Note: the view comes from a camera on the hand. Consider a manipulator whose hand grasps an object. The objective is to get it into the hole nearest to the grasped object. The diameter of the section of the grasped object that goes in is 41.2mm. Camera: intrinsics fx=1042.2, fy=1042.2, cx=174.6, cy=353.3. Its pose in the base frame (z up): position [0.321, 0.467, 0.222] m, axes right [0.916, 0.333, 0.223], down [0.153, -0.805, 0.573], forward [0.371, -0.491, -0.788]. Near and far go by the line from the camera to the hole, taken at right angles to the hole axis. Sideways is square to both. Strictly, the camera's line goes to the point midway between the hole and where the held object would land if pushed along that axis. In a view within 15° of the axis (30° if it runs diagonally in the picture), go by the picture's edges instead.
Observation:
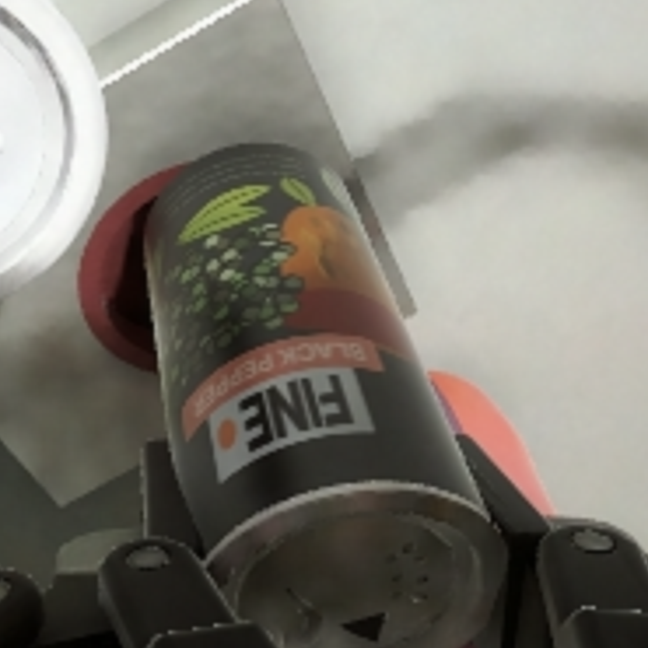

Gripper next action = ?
Tilt the object's tail end 8.2 degrees to the right, pivoting on its leading end. Move the object 11.7 mm to the left and 5.8 mm further from the camera. Then push it straight in.

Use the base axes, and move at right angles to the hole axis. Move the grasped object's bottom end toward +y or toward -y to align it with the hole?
-y

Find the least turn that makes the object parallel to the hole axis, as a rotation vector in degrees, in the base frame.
[-6, 6, 0]

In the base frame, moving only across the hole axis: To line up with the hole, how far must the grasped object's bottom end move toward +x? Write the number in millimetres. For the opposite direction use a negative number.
-4.1

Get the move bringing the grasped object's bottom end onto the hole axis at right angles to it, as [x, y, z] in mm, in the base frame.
[-4.1, -12.4, 0.0]
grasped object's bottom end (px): (249, 237)
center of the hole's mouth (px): (202, 274)
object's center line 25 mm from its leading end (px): (270, 315)
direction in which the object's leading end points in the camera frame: [-0.09, -0.63, 0.77]
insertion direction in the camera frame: [-0.22, -0.57, 0.79]
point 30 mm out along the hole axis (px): (243, 360)
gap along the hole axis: 4.6 mm
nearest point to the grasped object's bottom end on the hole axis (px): (207, 286)
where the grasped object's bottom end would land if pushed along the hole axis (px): (242, 226)
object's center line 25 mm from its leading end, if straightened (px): (289, 306)
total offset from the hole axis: 13.0 mm
